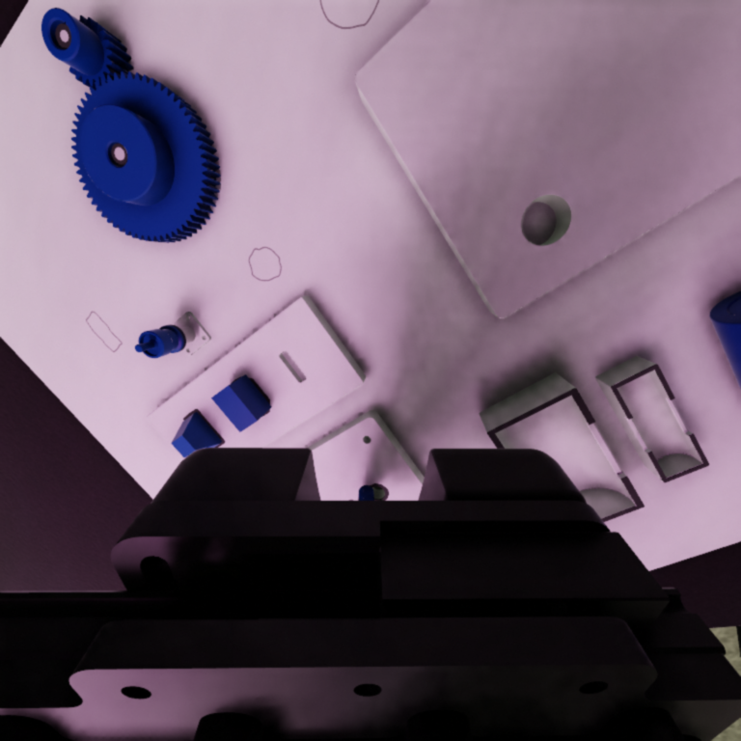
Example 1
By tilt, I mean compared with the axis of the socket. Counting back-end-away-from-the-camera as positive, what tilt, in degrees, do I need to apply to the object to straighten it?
12 degrees
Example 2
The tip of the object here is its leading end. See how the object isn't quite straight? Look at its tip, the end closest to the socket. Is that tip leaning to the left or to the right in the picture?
Left
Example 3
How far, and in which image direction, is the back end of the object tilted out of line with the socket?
7° to the right
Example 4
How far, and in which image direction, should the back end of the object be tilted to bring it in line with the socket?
7° to the left
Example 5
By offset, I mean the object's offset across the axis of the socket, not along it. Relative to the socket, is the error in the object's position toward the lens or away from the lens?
Toward the lens
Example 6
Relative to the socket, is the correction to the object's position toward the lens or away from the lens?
Away from the lens
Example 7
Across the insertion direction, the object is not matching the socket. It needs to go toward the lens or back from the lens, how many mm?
Back from the lens, 2.6 mm.
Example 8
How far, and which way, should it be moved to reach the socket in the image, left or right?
5.8 mm right
